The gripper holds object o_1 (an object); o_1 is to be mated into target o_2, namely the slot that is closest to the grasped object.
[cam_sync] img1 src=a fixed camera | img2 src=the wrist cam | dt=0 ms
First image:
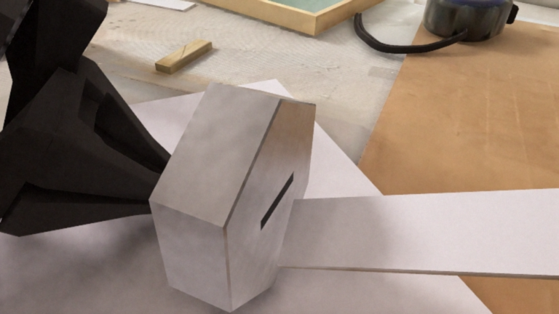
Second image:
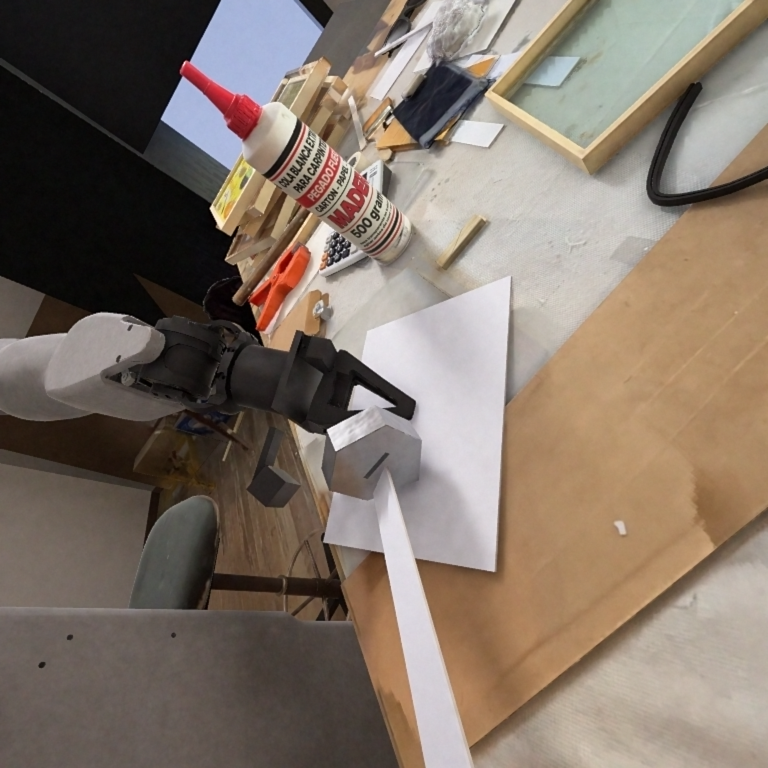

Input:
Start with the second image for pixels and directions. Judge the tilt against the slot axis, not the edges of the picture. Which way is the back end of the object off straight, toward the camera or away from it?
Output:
Toward the camera, by 21°.

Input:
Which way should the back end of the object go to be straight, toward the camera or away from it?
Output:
Away from the camera, by 21°.

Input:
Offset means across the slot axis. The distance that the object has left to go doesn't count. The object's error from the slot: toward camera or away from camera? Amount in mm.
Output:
Away from camera, 9 mm.

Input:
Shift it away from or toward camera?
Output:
Toward

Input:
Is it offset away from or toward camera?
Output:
Away

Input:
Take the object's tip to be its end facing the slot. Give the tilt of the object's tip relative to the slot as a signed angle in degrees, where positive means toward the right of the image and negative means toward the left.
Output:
+7°

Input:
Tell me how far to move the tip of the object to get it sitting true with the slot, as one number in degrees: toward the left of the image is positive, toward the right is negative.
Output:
7°

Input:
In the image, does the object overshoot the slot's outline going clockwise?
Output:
No.

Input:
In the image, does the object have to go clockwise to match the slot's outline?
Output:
Yes.

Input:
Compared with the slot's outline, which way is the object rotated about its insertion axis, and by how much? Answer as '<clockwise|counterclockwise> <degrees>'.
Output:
counterclockwise 15
